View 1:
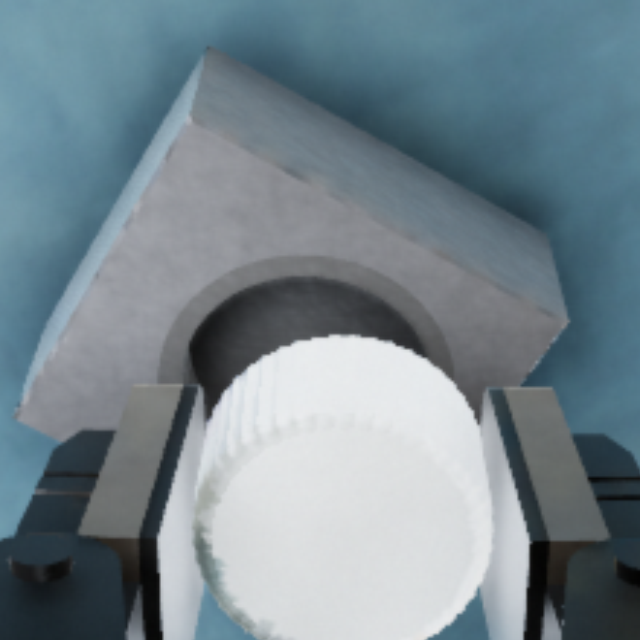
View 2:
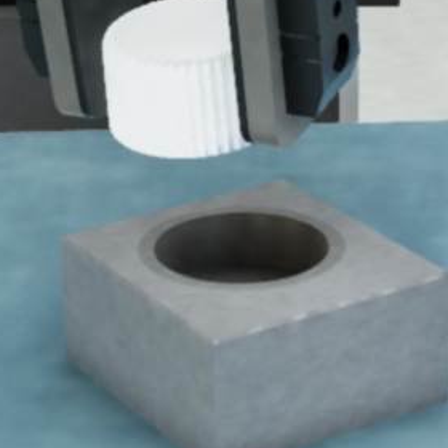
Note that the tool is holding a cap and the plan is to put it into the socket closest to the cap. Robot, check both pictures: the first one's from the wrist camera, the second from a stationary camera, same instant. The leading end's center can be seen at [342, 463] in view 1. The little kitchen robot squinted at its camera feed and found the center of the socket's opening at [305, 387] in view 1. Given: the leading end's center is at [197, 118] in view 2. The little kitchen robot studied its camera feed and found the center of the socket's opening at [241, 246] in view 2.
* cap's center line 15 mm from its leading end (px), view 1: [342, 535]
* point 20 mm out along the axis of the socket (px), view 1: [300, 482]
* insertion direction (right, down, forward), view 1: [-0.01, -0.44, 0.90]
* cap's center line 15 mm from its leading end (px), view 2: [189, 38]
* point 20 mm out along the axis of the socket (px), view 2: [239, 140]
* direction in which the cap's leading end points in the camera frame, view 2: [0.12, 0.86, 0.49]
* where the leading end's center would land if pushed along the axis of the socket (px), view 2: [200, 255]
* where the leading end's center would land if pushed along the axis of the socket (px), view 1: [344, 343]
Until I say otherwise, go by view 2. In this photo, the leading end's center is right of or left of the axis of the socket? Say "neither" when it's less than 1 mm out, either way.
left
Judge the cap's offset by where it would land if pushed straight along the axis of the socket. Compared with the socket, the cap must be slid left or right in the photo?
Right
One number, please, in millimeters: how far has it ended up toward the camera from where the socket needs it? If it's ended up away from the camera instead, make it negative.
+3.4 mm
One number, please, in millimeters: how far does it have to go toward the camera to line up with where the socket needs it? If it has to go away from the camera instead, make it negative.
-3.4 mm
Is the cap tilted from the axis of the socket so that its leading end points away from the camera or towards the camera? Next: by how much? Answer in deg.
away, 6 degrees
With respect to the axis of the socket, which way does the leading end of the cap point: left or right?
right
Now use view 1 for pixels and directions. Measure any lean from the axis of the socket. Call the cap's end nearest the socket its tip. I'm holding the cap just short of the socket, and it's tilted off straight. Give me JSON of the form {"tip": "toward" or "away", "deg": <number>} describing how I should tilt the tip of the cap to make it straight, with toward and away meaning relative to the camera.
{"tip": "toward", "deg": 7}
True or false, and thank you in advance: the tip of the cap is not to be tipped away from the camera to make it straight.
True
